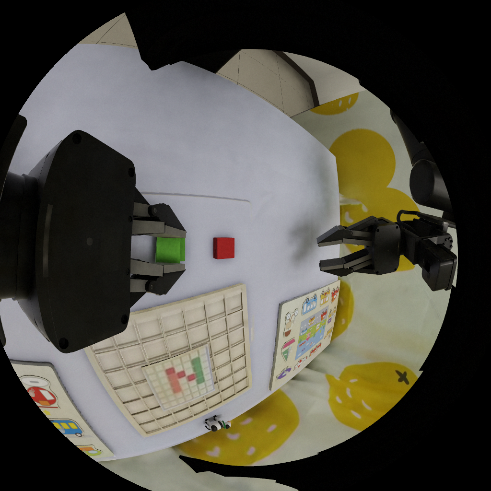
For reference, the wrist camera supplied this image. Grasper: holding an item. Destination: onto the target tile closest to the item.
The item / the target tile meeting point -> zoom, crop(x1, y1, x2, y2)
crop(120, 200, 220, 300)
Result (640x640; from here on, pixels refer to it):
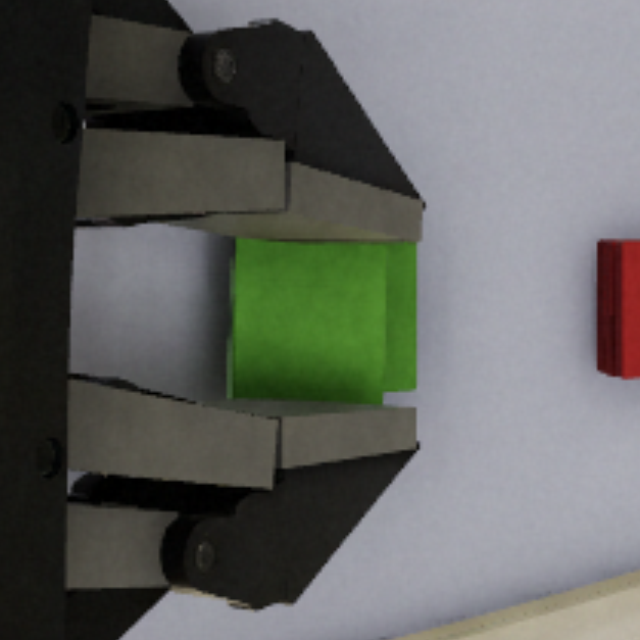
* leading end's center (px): [305, 322]
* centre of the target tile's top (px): [345, 316]
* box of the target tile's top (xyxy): [269, 235, 418, 399]
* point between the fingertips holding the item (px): [336, 322]
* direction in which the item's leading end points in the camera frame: [-0.72, 0.03, 0.70]
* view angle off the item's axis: 21 degrees
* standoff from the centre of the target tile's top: 5.5 mm
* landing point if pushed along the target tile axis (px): [295, 319]
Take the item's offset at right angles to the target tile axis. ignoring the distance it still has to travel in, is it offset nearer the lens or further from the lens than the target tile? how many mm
nearer the lens, 8.2 mm
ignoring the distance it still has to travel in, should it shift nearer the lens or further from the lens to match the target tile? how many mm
further from the lens, 8.2 mm
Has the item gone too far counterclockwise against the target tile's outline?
No
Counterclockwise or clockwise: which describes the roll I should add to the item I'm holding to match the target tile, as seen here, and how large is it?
Counterclockwise, 4°.
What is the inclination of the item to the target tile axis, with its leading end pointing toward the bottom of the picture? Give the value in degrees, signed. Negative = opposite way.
5
